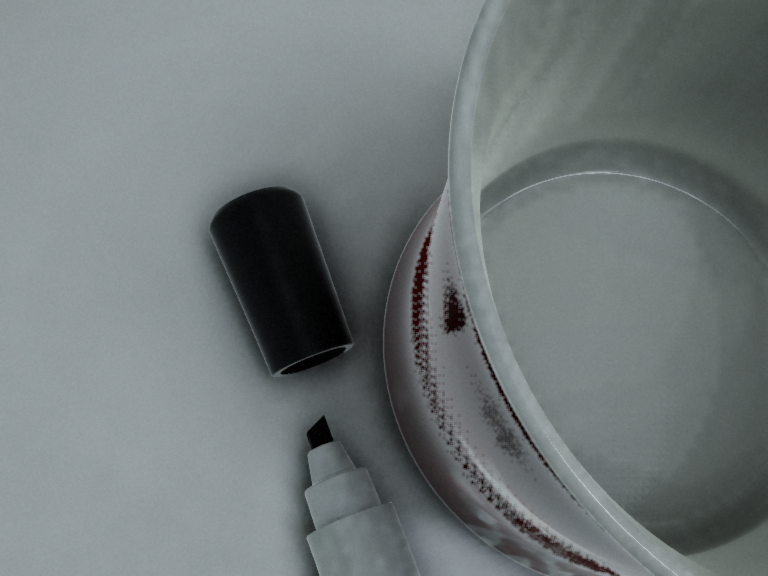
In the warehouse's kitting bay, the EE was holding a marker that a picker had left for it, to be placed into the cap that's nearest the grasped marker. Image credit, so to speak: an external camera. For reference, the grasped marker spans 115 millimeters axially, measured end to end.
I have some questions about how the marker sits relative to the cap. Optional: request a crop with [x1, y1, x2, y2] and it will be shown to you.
[170, 286, 460, 576]
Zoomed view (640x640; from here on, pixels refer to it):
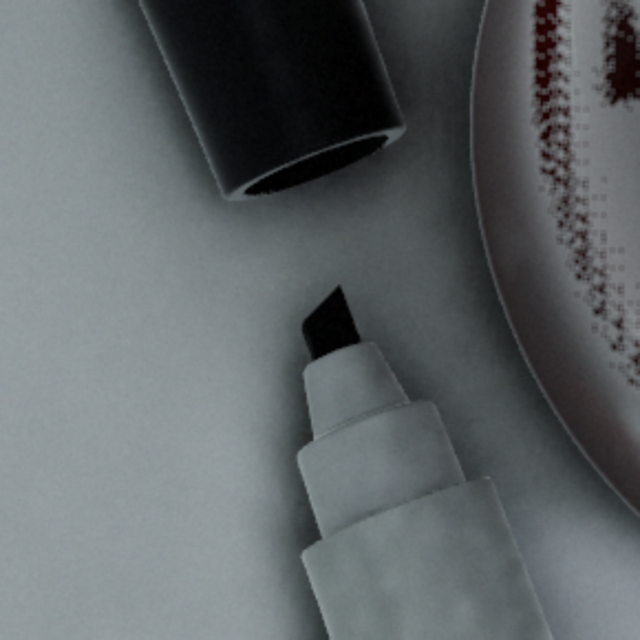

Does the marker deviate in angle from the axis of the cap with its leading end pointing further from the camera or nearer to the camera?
further

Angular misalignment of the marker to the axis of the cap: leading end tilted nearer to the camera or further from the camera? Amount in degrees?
further, 7.8°

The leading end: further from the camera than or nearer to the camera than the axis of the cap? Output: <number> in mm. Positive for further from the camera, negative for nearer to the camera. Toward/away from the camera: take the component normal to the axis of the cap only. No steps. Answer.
1.7
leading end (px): [322, 293]
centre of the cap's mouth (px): [315, 164]
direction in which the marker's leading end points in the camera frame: [-0.37, -0.87, 0.33]
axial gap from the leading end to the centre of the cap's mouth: 10.3 mm
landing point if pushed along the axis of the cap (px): [280, 180]
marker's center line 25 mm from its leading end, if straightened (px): [427, 579]
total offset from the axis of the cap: 3.7 mm
